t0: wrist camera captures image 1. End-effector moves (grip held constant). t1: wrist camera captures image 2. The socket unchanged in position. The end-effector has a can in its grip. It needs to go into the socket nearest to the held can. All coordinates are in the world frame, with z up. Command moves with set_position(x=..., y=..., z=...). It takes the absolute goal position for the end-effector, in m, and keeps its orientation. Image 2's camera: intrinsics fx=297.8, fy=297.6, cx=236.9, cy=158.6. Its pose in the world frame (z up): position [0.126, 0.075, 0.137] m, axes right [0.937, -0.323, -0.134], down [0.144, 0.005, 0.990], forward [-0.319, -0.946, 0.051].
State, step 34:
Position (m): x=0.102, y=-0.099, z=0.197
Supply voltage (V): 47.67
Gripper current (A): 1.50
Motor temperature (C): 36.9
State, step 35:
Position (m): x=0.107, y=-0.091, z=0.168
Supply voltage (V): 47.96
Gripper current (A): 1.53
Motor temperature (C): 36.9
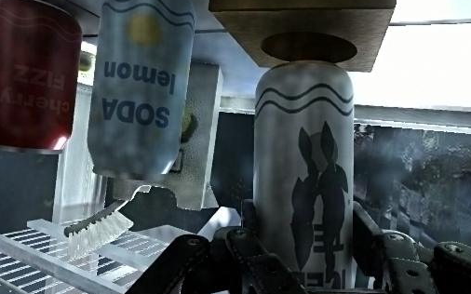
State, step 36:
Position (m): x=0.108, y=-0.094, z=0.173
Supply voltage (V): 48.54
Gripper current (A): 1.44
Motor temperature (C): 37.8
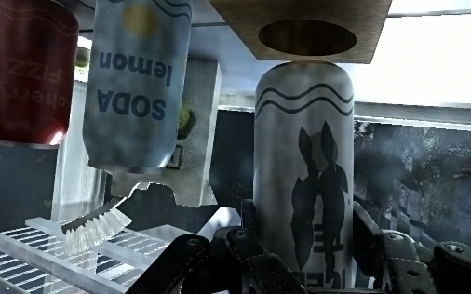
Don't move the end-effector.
set_position(x=0.108, y=-0.094, z=0.173)
